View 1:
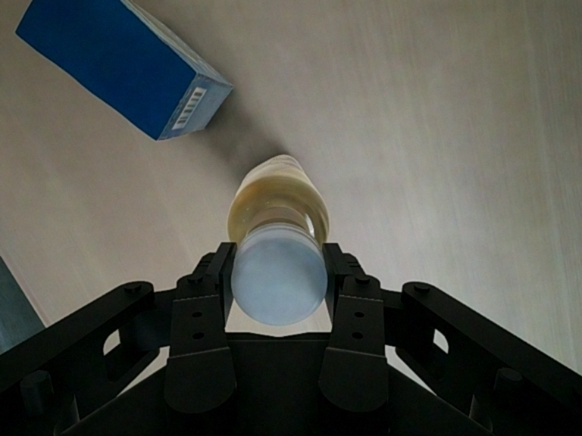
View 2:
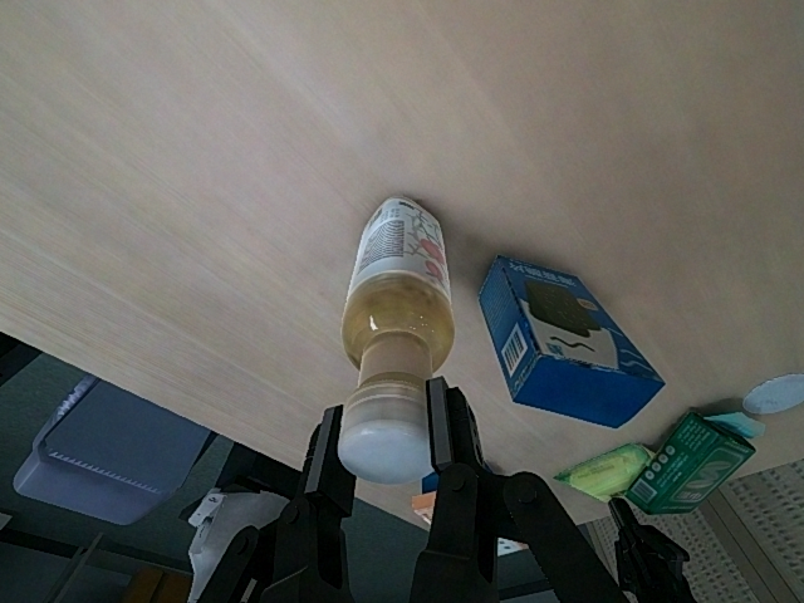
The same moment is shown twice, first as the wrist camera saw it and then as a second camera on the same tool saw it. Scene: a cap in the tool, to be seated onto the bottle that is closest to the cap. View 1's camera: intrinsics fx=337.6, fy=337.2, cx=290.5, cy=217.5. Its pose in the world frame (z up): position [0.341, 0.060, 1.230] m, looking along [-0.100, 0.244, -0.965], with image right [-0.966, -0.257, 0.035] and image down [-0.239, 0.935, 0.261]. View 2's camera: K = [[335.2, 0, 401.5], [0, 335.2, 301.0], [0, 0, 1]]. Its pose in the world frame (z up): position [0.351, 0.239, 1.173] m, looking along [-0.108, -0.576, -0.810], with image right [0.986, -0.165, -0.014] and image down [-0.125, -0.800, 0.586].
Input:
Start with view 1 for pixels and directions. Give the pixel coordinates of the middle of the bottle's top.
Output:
(278, 252)

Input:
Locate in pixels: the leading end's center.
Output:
(279, 264)

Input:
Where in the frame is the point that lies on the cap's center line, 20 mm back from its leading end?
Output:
(279, 285)

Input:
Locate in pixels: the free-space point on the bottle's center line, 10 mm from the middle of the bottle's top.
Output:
(278, 260)

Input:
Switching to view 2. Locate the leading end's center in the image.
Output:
(391, 413)

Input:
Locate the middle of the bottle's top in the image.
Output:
(395, 398)

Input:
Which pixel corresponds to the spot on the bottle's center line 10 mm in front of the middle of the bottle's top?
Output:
(394, 417)

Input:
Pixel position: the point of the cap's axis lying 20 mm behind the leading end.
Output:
(389, 457)

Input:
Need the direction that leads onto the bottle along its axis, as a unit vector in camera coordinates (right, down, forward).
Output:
[0.01, -0.59, 0.81]

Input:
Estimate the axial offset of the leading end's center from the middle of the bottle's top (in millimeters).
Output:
9 mm

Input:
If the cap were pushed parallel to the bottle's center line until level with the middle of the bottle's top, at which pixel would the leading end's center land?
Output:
(392, 395)

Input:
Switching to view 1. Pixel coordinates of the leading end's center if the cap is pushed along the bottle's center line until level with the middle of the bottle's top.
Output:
(279, 257)

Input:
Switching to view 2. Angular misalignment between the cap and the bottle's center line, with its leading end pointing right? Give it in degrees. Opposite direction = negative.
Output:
0.8

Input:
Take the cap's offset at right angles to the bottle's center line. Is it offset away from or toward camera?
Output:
Toward

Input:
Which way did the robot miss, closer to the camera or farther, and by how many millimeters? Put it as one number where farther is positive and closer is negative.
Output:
-2 mm

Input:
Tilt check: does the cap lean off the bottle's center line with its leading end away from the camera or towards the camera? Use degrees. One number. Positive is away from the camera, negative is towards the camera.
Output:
1.4

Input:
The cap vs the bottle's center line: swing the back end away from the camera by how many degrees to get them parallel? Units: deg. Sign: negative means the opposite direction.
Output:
1.4
